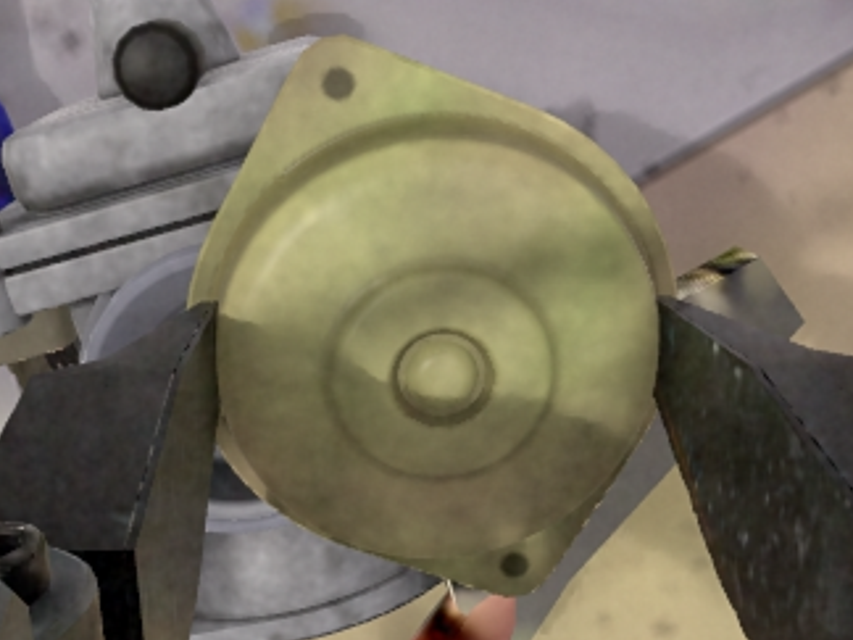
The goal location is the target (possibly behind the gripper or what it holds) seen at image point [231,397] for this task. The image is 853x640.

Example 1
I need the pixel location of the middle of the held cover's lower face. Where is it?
(432, 339)
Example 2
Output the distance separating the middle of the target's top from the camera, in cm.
14.1 cm
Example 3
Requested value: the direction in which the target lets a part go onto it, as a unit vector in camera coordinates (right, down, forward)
[-0.03, -0.31, 0.95]
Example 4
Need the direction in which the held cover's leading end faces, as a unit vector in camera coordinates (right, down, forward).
[-0.02, -0.37, 0.93]
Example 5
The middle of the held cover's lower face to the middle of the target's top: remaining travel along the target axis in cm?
0.59 cm
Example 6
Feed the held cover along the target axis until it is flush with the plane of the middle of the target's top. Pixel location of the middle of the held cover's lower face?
(427, 325)
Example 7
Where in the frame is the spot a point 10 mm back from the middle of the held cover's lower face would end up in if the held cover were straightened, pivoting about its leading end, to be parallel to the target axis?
(441, 367)
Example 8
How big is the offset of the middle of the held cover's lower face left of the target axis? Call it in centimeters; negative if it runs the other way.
-2.24
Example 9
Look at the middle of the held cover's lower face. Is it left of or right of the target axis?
Right
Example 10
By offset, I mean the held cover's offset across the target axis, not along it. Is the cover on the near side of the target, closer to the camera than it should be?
Yes
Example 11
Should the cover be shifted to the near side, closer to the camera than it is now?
No
